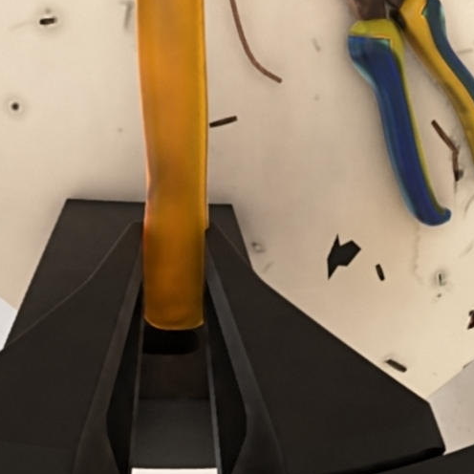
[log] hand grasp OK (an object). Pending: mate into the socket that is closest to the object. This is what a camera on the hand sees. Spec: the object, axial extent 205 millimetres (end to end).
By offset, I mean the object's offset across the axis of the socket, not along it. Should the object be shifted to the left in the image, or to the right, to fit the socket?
It should be shifted to the left.
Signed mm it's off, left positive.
-3 mm
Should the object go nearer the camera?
Yes
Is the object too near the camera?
No
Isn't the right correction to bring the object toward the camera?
Yes
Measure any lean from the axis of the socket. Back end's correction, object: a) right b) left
a
